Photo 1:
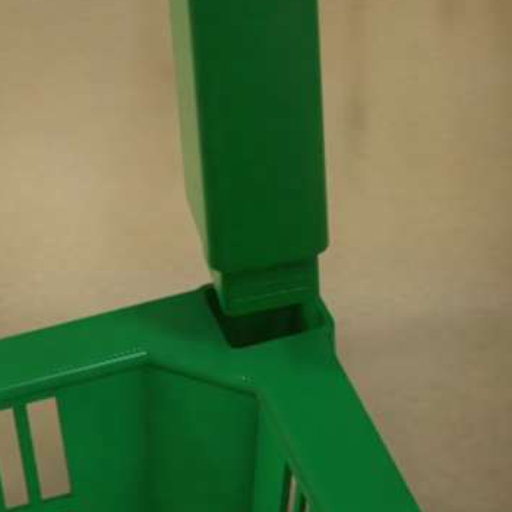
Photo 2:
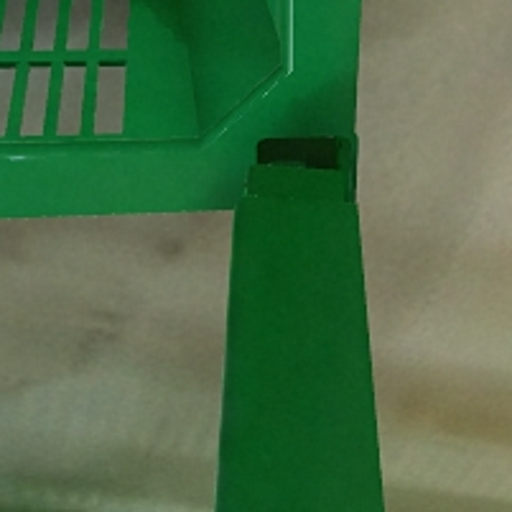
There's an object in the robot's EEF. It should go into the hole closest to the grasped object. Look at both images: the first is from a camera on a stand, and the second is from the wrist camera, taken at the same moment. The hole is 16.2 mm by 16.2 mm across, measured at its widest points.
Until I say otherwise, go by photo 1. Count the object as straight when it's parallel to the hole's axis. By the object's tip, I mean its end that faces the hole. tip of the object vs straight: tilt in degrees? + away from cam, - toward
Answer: +4°

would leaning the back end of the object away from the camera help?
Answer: yes

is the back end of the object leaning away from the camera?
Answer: no

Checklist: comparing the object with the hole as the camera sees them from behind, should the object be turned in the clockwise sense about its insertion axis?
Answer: No

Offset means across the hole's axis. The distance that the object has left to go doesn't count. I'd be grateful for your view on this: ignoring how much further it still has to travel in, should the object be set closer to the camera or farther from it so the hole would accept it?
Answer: farther

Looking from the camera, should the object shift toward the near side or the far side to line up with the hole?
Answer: Far side

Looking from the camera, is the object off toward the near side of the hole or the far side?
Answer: Near side
